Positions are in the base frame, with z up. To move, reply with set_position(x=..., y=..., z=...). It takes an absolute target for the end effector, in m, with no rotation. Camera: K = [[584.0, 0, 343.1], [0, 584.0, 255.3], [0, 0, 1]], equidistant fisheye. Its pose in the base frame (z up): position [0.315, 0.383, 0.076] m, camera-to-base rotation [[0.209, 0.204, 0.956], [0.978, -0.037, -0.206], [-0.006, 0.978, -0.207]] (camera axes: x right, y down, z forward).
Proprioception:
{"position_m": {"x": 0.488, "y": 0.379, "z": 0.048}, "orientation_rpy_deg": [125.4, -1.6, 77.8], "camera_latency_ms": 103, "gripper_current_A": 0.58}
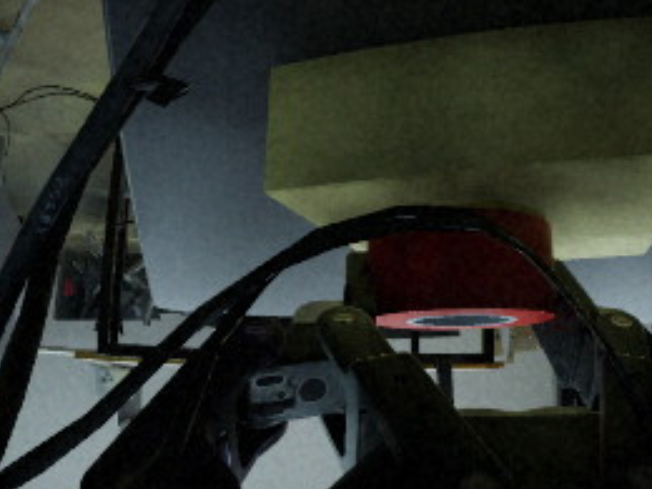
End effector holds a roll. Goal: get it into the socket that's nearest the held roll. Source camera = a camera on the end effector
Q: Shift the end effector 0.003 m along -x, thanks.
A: set_position(x=0.485, y=0.379, z=0.048)
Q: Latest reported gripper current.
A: 0.58 A
